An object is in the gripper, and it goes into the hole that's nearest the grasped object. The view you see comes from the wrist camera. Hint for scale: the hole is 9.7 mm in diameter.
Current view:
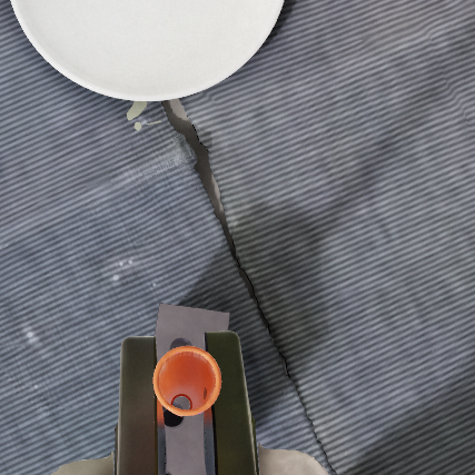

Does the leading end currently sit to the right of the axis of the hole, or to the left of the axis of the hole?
right
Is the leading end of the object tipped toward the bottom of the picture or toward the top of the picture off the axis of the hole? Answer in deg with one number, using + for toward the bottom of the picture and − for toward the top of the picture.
-6
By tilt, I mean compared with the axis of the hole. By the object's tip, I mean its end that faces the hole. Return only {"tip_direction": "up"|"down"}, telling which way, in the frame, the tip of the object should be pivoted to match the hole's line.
{"tip_direction": "down"}
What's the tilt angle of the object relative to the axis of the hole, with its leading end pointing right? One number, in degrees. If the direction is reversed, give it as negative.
0
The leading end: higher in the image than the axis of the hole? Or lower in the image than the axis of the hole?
higher
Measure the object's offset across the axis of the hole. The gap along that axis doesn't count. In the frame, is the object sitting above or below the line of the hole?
Above
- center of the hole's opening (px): (172, 414)
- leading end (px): (181, 405)
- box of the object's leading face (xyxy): [170, 394, 192, 416]
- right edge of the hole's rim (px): (184, 414)
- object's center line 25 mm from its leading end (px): (181, 404)
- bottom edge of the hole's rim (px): (171, 427)
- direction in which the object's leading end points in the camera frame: [-0.01, 0.26, 0.96]
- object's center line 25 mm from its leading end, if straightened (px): (182, 396)
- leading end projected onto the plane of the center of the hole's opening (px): (181, 407)
